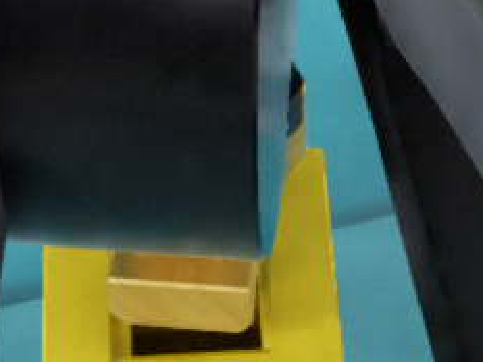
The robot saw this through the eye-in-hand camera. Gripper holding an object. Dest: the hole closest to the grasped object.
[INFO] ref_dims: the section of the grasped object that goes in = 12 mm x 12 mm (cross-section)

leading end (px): (190, 276)
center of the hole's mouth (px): (188, 281)
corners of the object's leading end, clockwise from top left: (135, 216), (258, 225), (247, 339), (119, 329)
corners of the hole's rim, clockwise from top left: (114, 220), (257, 211), (267, 346), (116, 355)
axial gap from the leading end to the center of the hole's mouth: 4.2 mm
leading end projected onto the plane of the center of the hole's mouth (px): (192, 301)
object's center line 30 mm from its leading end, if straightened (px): (171, 74)
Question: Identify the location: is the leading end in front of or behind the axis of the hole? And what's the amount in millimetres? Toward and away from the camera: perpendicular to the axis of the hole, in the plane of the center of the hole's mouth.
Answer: in front, 1.9 mm
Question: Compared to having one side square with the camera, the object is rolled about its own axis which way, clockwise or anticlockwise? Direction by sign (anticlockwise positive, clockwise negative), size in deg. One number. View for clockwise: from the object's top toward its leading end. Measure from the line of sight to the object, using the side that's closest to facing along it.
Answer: -10
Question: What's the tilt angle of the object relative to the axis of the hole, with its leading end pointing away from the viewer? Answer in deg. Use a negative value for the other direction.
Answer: -2
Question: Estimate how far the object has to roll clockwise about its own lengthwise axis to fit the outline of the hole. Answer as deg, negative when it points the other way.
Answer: -8
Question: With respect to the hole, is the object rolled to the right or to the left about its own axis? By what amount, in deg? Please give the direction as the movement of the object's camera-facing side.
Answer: left, 8°
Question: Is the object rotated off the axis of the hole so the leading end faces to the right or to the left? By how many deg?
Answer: left, 1°
